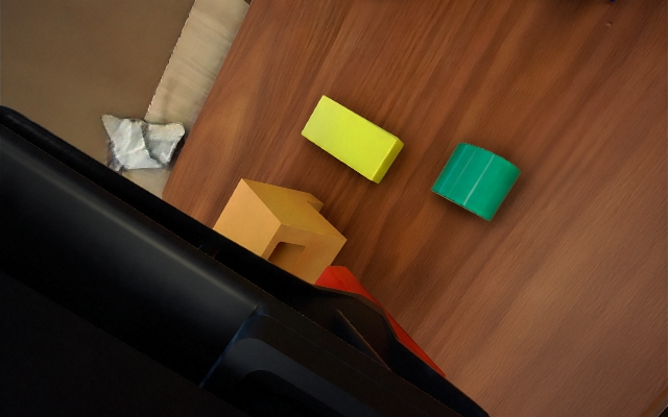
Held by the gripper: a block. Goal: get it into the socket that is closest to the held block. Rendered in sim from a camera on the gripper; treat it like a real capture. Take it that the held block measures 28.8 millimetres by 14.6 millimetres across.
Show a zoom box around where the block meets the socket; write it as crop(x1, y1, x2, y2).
crop(230, 200, 380, 350)
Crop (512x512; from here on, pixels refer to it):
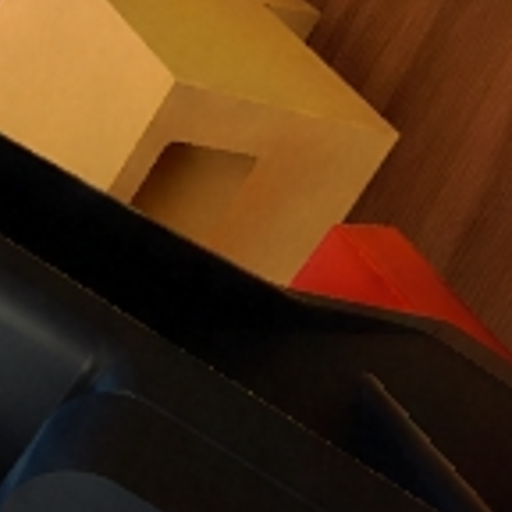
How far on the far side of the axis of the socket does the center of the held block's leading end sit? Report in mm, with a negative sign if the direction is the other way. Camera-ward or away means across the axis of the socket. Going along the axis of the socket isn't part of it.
8.3
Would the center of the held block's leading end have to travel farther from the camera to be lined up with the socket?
No
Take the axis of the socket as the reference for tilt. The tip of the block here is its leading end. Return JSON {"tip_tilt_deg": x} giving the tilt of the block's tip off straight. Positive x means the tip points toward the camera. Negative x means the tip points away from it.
{"tip_tilt_deg": 6}
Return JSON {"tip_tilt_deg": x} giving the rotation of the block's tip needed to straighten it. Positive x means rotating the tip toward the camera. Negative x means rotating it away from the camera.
{"tip_tilt_deg": -6}
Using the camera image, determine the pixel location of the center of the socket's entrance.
(158, 240)
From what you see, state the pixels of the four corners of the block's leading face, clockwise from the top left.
(331, 218), (393, 221), (281, 372), (213, 381)
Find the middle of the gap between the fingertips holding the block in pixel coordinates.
(395, 448)
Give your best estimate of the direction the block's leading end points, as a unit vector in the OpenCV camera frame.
[-0.60, -0.58, 0.55]
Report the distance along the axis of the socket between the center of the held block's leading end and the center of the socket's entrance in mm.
17.3 mm
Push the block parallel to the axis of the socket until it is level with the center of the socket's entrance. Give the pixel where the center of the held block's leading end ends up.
(239, 220)
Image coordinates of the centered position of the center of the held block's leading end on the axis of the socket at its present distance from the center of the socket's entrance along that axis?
(222, 326)
